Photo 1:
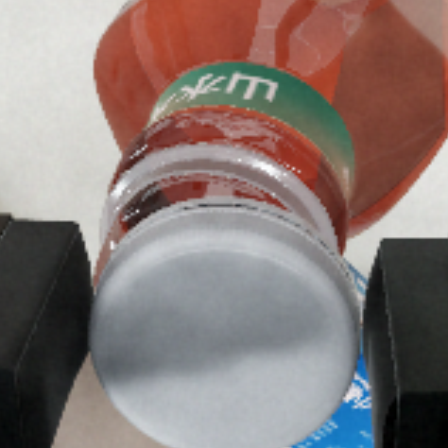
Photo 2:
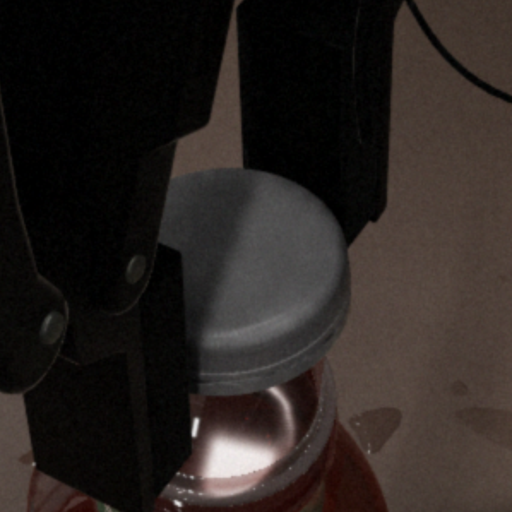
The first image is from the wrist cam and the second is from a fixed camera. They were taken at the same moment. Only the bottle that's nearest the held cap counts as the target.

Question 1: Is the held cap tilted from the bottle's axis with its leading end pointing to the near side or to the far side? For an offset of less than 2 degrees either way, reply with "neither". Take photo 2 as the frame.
near side

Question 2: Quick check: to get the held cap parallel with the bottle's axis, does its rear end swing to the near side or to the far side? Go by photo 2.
near side

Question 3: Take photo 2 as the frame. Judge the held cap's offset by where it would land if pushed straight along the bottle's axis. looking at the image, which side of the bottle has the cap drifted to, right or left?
right

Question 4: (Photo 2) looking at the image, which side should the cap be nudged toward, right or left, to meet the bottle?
left

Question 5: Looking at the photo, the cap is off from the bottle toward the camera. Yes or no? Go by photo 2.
No

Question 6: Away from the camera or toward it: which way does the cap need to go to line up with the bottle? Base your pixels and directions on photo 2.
toward

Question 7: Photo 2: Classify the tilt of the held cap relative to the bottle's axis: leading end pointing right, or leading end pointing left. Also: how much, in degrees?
right, 5 degrees

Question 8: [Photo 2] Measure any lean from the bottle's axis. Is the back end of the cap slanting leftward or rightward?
It slants leftward.
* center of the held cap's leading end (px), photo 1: [227, 317]
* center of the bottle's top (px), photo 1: [200, 299]
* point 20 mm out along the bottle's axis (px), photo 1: [173, 377]
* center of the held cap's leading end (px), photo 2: [225, 300]
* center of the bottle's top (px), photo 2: [216, 351]
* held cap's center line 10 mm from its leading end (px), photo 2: [222, 257]
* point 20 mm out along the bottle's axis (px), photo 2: [219, 286]
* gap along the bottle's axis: 6.7 mm
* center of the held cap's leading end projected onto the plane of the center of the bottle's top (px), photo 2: [224, 321]
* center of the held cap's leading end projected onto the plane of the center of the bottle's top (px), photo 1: [235, 292]

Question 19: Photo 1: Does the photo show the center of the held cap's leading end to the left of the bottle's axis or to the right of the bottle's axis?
right

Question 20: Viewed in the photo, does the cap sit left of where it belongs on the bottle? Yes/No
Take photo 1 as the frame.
No
